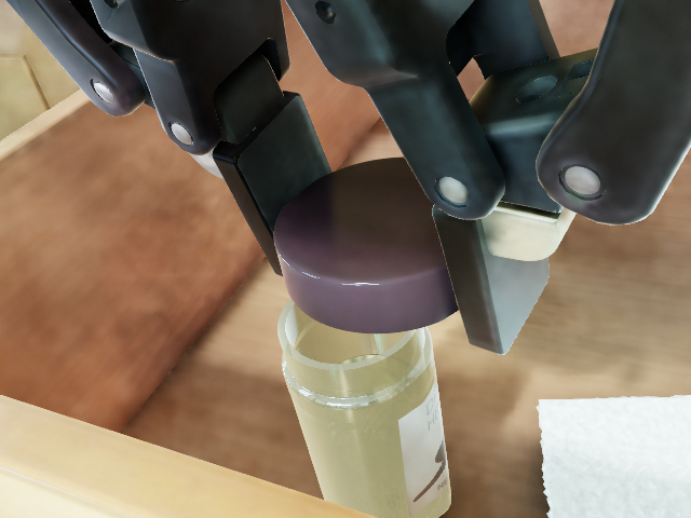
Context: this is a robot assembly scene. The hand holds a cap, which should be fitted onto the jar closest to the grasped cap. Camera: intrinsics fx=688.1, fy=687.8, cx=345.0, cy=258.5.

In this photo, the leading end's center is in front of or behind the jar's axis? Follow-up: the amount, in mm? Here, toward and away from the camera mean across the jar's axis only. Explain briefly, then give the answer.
Leading end at [391, 260], jar at [348, 315]
Gap along the axis ≈ 35.2 mm
Pushed straight on, it lands at [409, 375]
Its miss has a component of 70.4 px toward the viewer
Scale that way ≈ 2.85 px/mm
Offset = 70.4 / 2.85 = 24.7 mm
So: 24.7 mm in front
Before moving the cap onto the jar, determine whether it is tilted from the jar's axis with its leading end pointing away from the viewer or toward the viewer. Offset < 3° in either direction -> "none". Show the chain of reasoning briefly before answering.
Leading end at [391, 260]
10 mm back along its center line: [384, 219]
If it were straight, that would be at [384, 220]
The difference has a component of 0.9 px away from the viewer
At about 2.94 px/mm, that's 0.9 / 2.94 = 0.3 mm
Its back end leans asin(0.3 / 10) = 2° that way, so its leading end points toward the viewer
So: none
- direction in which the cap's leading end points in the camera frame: [0.17, 0.79, 0.58]
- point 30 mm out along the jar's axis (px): [328, 224]
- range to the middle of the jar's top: 18.3 cm
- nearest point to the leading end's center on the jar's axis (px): [324, 206]
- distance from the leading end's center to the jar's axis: 27.5 mm
